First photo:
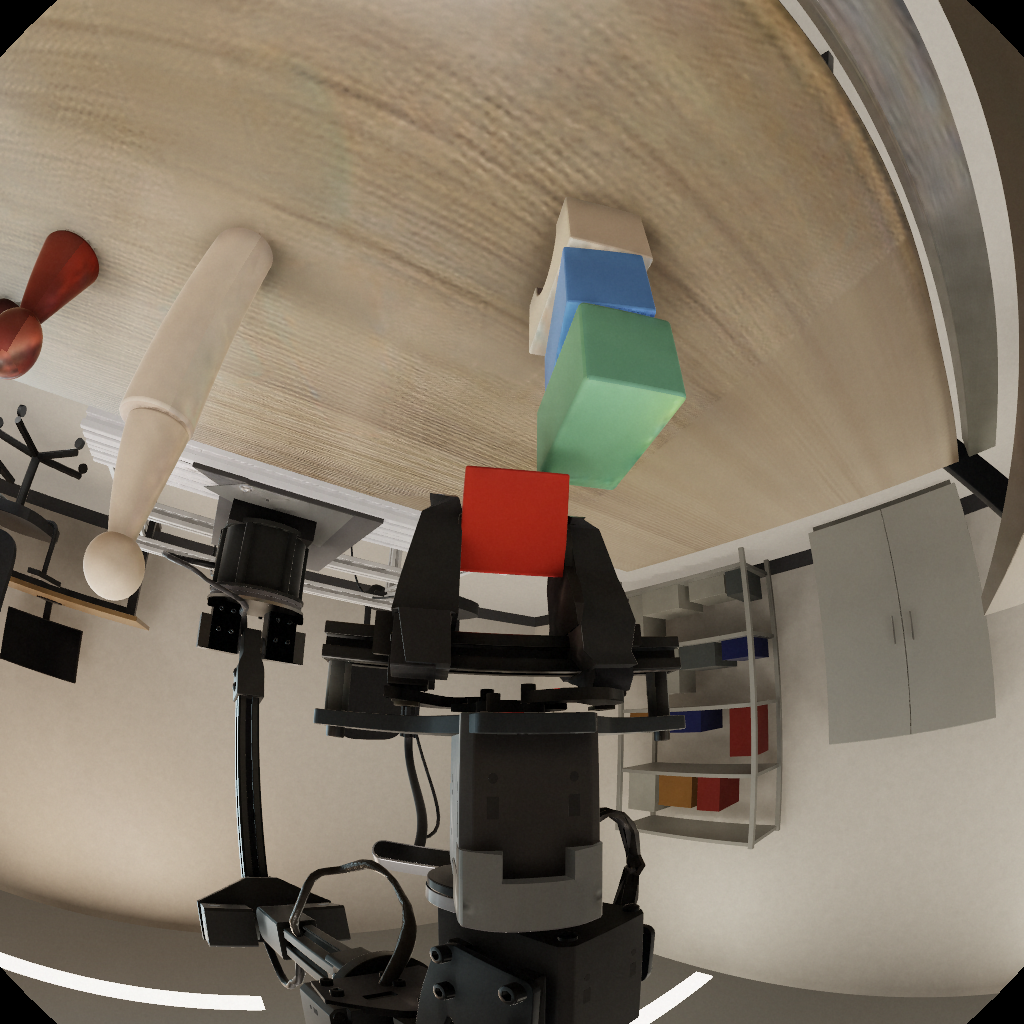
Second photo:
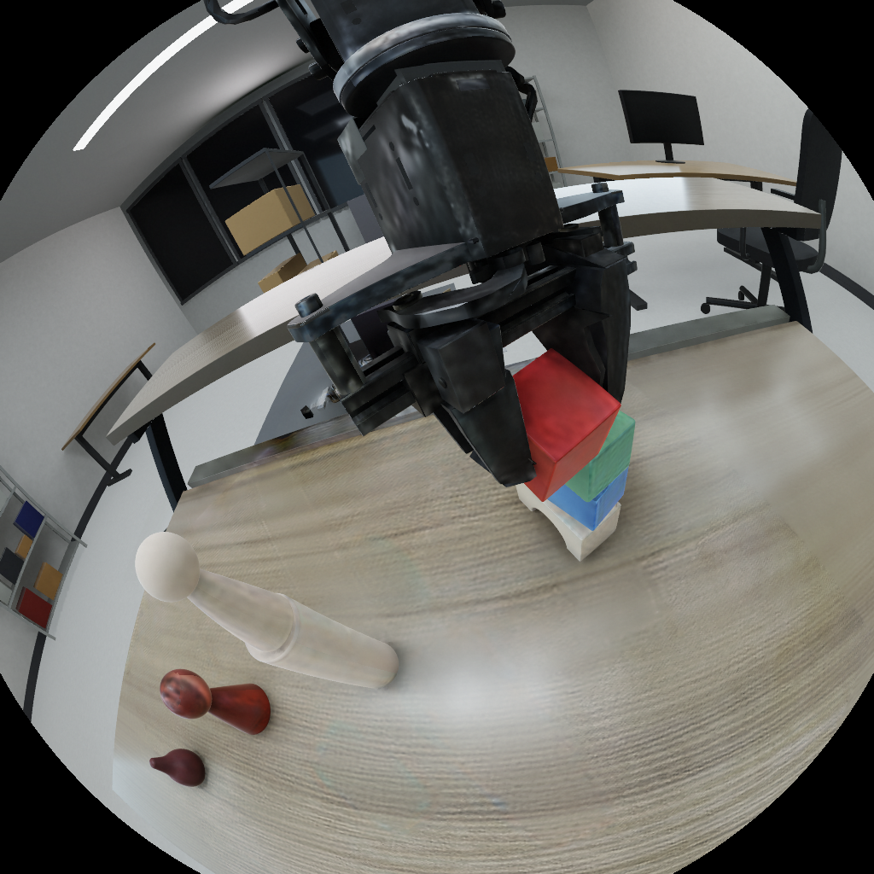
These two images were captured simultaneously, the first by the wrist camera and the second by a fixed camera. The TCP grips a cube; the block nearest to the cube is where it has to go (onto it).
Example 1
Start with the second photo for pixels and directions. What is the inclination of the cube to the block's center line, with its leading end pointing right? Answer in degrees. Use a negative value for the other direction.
-11
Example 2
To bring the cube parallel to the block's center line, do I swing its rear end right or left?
Left
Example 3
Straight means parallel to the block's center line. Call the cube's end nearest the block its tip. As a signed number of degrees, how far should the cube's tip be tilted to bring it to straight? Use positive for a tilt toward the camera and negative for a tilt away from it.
+12°
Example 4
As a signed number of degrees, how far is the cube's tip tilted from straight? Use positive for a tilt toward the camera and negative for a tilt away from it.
-12°
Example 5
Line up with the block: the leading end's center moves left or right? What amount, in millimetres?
Right, 8.6 mm
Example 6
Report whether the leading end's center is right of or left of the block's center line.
Left
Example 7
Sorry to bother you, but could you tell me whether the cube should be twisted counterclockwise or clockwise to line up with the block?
Clockwise
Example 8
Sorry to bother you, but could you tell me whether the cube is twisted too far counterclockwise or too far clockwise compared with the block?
Counterclockwise
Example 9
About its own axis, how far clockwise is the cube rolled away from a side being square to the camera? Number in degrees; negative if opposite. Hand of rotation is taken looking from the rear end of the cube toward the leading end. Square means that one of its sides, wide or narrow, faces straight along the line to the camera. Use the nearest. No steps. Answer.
+34
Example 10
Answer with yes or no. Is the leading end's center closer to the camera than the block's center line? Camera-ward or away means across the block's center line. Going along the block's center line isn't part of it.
Yes
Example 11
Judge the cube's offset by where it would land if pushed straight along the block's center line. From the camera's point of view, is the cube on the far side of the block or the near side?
The near side
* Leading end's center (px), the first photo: [512, 478]
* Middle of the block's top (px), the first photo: [603, 446]
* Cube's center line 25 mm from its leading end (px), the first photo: [507, 558]
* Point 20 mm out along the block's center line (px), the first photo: [606, 507]
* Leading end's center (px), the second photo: [545, 448]
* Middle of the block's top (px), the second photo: [562, 405]
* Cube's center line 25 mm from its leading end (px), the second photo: [553, 407]
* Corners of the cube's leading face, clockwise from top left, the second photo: [486, 446], [544, 401], [601, 451], [543, 504]
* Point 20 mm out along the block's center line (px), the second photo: [558, 367]
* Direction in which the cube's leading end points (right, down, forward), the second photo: [0.16, 0.52, 0.84]
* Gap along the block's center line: 6.2 mm
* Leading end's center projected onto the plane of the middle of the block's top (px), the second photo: [546, 459]
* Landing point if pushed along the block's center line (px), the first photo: [513, 461]
